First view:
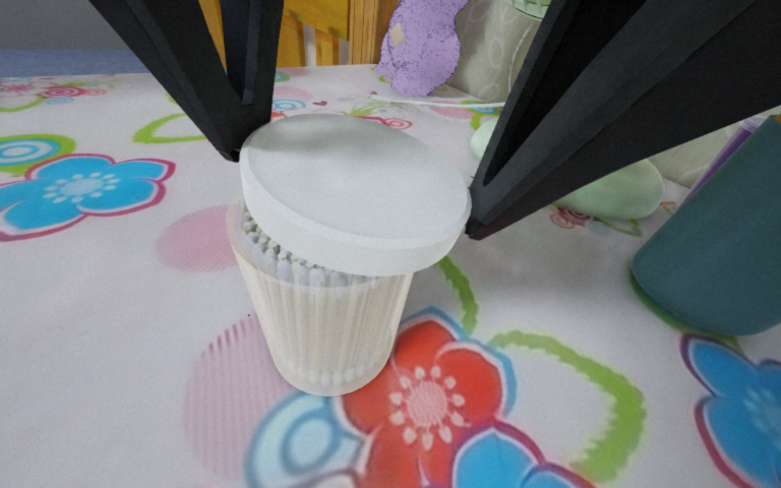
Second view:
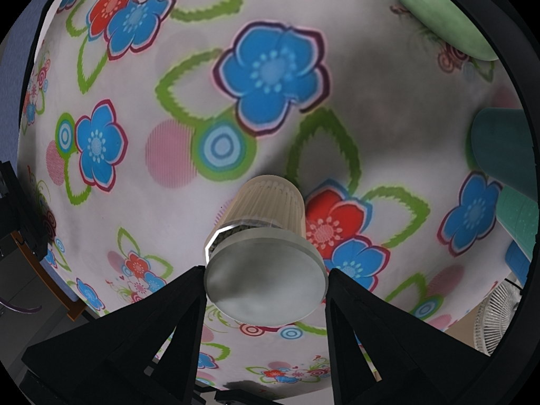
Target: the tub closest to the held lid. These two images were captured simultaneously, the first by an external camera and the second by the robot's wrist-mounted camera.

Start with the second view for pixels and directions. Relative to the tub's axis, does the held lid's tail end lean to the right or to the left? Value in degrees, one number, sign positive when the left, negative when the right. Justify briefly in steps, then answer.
Leading end at [266, 278]
10 mm back along its center line: [266, 293]
If it were straight, that would be at [263, 293]
The difference has a component of 2.6 px to the right
At about 2.34 px/mm, that's 2.6 / 2.34 = 1.1 mm
Its tail end leans asin(1.1 / 10) = 6° that way, so its leading end points to the left
Answer: -6
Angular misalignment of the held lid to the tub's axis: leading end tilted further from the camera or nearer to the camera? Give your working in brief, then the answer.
If it were straight, the held lid would be seen about 43° from end-on
It's seen about 42° from end-on
Its tail end leans 43 - 42 = 1° nearer to the camera, so its leading end points further from the camera
Answer: Further
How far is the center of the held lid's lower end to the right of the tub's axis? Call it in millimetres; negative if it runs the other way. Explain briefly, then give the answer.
Leading end at [266, 278], tub at [253, 267]
Gap along the axis ≈ 6.9 mm
Pushed straight on, it lands at [268, 269]
Its miss has a component of 15.2 px to the right
Scale that way ≈ 2.04 px/mm
Offset = 15.2 / 2.04 = 7.5 mm
Answer: 7.5
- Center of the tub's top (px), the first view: [333, 207]
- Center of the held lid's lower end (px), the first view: [360, 193]
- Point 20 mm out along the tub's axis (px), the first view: [332, 138]
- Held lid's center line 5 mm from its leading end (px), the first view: [363, 177]
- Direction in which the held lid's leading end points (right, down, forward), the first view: [-0.25, 0.69, 0.68]
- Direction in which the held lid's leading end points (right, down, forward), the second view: [0.00, -0.37, 0.93]
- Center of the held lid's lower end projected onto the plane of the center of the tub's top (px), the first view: [358, 213]
